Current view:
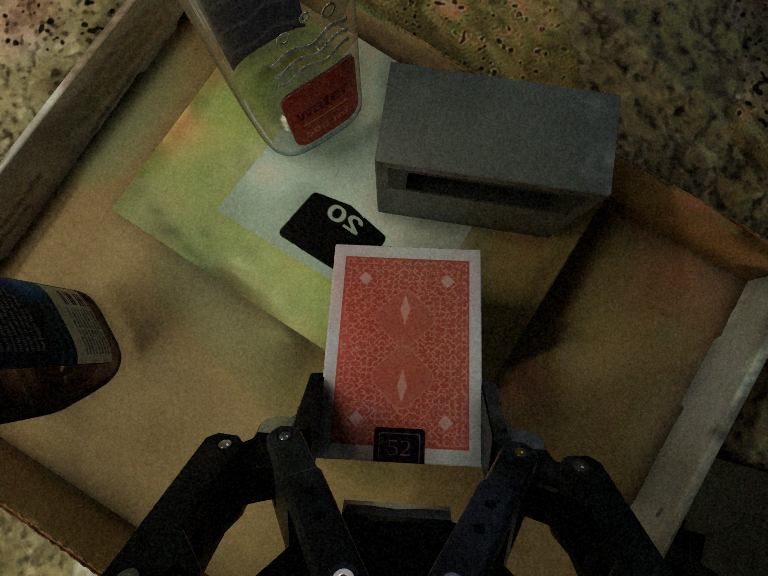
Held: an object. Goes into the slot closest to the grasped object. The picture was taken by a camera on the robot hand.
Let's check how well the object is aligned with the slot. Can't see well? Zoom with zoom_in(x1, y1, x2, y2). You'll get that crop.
zoom_in(250, 140, 680, 570)
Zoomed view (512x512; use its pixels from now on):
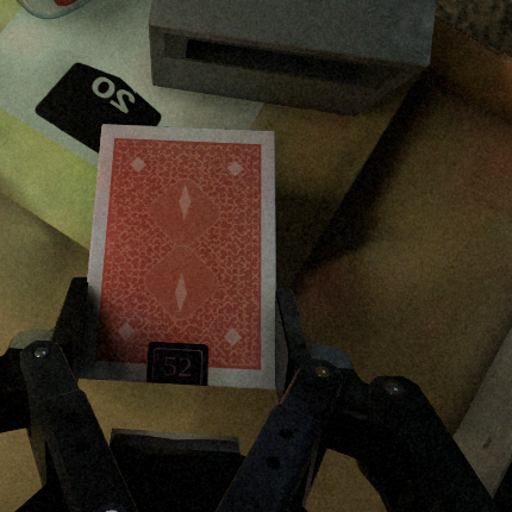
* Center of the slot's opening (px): (276, 62)
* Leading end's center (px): (187, 135)
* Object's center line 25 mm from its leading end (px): (184, 196)
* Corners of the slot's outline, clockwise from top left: (187, 38), (379, 67), (358, 84), (185, 58)
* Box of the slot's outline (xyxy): [185, 38, 379, 84]
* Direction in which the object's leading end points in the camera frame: [0.05, -0.95, 0.31]
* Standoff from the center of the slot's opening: 29.7 mm
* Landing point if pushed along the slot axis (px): (198, 63)
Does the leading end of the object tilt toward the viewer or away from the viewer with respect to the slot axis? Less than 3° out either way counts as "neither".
Away
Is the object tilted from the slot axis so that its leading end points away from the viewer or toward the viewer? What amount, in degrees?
10° away
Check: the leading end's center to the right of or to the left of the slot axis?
Left
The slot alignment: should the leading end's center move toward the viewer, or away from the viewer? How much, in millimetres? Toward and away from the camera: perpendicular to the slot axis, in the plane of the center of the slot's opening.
11.7 mm toward
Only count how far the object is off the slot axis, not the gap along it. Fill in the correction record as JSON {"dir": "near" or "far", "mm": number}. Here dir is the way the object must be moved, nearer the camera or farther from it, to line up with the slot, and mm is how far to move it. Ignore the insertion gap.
{"dir": "near", "mm": 11.7}
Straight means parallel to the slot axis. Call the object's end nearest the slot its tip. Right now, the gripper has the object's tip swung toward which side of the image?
Left
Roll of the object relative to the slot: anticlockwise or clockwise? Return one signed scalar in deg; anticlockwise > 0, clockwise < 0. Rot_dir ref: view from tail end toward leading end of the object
2
